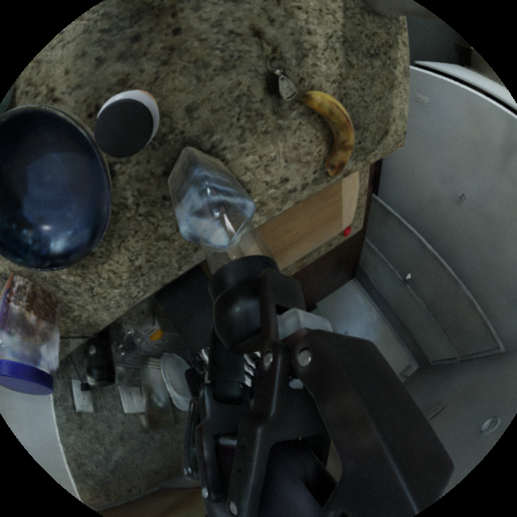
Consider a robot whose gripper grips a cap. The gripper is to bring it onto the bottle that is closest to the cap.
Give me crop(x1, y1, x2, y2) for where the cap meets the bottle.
crop(160, 210, 300, 350)
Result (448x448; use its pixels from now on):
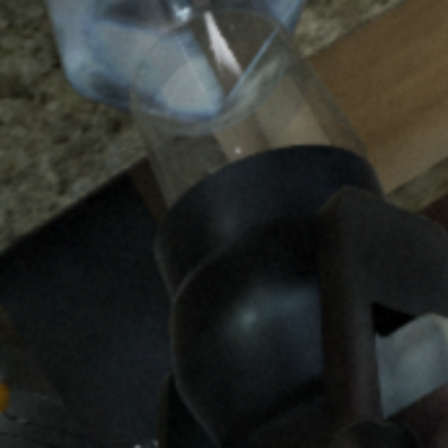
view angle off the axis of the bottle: 57°
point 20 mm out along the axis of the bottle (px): (320, 277)
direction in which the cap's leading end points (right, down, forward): [-0.34, -0.73, 0.59]
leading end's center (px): (270, 225)
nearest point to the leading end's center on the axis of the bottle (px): (291, 224)
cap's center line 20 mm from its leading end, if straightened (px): (312, 306)
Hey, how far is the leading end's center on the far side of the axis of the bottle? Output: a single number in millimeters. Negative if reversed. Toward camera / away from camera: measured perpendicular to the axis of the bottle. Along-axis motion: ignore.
-4
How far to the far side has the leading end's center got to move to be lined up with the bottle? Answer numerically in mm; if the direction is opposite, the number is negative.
+4
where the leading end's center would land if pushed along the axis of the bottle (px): (258, 202)
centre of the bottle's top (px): (279, 202)
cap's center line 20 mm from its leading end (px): (303, 309)
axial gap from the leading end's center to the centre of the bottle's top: 6 mm
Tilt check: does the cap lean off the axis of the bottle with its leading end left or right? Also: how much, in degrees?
5° right
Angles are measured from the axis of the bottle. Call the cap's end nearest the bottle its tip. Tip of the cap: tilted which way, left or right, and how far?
5° to the right
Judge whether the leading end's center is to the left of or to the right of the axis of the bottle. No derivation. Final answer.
left
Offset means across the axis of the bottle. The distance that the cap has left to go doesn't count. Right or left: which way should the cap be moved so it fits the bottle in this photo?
right
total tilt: 5°
